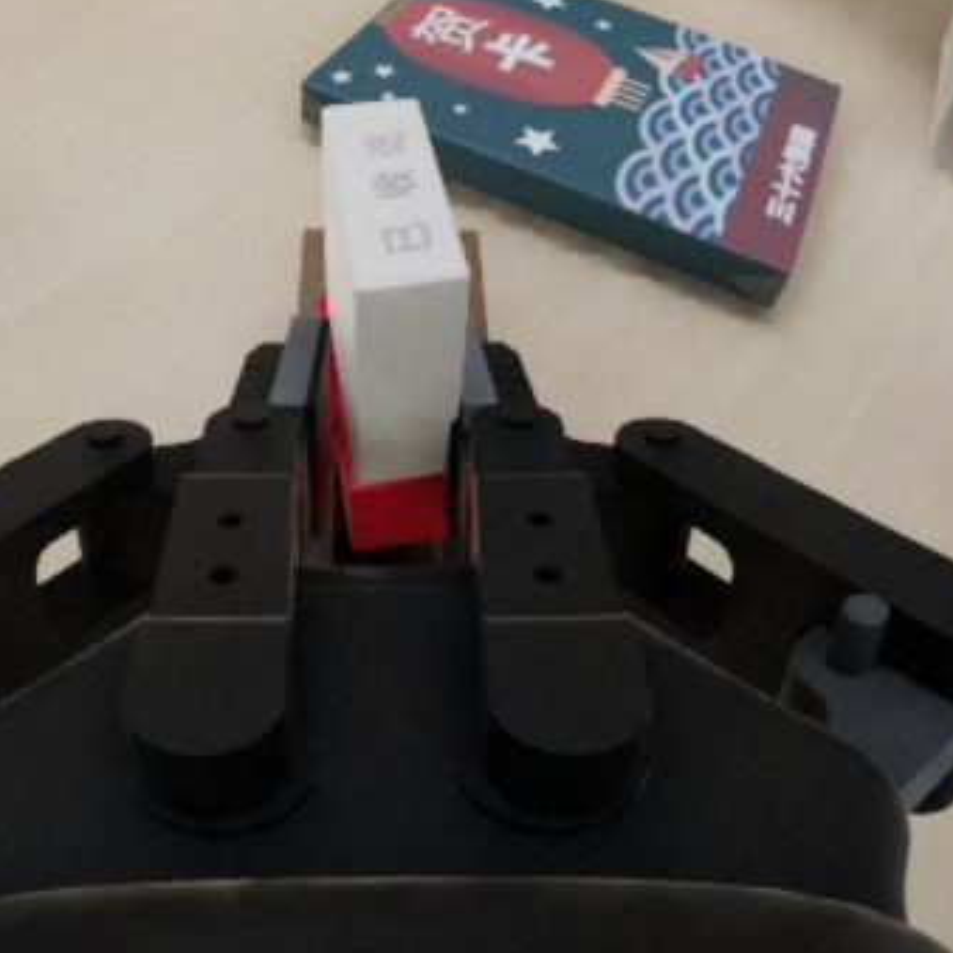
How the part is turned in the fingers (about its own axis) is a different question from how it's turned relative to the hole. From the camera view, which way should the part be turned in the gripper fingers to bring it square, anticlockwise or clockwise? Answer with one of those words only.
clockwise
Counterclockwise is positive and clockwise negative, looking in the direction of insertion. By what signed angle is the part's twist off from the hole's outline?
+9°
